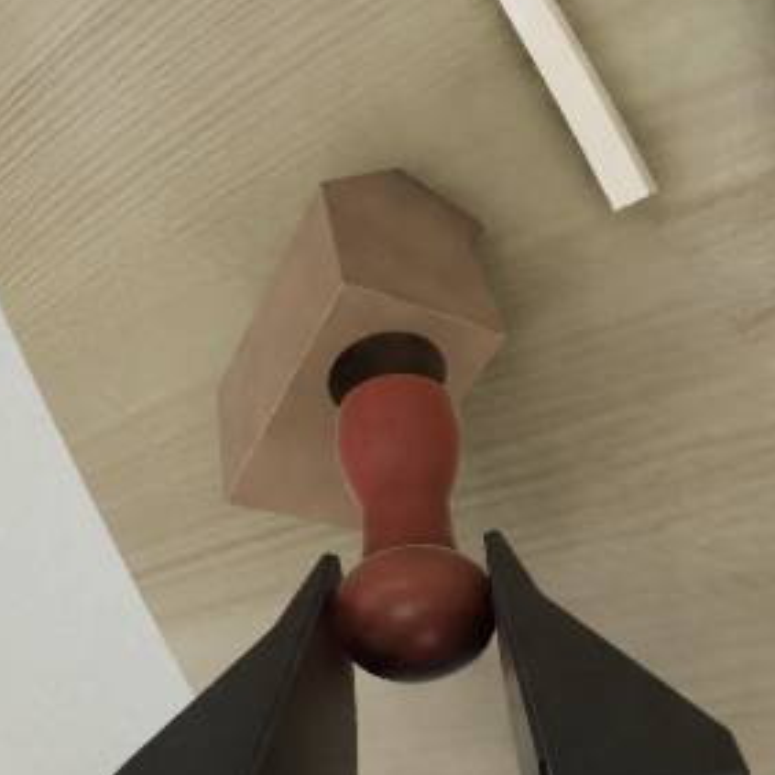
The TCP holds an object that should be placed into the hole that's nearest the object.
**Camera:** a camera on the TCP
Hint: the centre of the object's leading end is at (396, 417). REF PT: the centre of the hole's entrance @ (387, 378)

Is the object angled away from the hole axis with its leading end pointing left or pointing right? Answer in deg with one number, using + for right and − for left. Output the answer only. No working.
5.9
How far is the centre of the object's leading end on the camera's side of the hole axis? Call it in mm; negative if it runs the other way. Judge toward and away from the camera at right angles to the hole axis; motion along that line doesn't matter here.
4
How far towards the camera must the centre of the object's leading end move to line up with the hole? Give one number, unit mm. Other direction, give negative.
-4
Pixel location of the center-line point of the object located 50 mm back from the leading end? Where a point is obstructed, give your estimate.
(416, 629)
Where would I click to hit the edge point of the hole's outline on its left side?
(329, 393)
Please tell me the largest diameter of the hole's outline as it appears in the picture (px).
120 px
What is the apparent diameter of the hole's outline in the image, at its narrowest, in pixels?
89 px
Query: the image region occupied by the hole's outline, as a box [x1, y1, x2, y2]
[328, 331, 446, 422]
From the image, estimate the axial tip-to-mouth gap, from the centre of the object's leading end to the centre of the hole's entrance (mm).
16 mm
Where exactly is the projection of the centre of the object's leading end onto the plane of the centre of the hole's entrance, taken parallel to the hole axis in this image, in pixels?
(384, 366)
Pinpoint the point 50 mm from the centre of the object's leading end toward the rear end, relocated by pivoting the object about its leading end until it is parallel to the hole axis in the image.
(447, 623)
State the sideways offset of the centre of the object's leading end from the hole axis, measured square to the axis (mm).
4 mm
